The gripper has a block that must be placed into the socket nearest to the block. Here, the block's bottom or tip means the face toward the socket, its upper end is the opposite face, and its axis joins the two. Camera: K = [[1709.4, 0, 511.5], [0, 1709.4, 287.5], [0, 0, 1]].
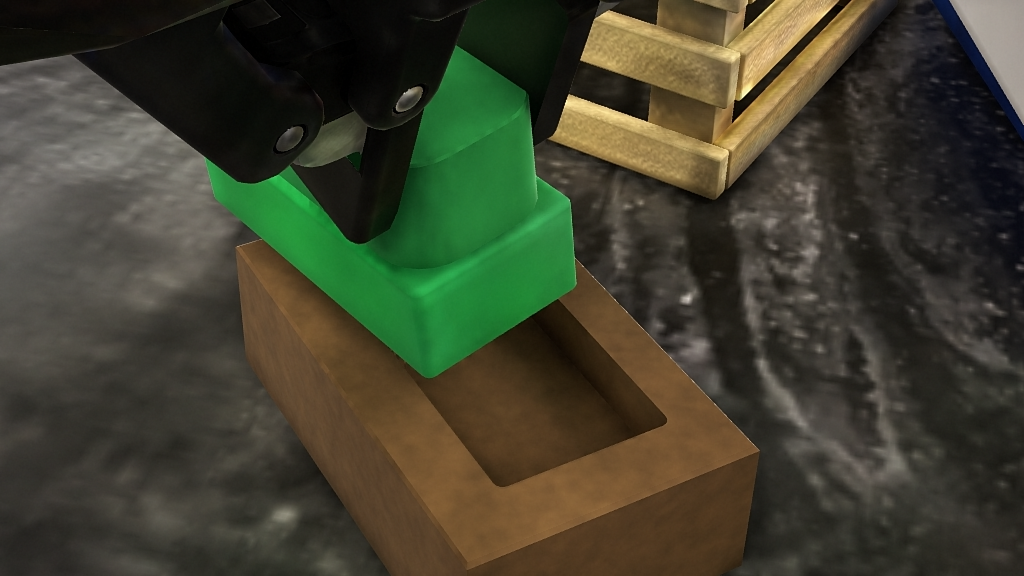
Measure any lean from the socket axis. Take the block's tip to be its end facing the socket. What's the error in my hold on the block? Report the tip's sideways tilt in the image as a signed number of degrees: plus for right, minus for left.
6°
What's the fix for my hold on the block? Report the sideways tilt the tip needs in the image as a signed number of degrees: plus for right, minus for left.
-6°
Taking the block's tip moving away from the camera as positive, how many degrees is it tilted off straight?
4°
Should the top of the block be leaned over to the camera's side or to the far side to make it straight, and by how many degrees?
To the far side, 4 degrees.
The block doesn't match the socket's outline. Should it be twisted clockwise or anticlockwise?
clockwise
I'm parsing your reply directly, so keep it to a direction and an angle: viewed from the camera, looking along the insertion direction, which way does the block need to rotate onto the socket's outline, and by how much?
clockwise 10°
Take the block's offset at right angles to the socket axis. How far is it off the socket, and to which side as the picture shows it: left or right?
17 mm to the left
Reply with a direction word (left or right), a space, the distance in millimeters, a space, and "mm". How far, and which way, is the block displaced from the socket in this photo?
left 17 mm
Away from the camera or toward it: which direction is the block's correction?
Toward the camera.
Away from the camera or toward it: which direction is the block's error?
Away from the camera.
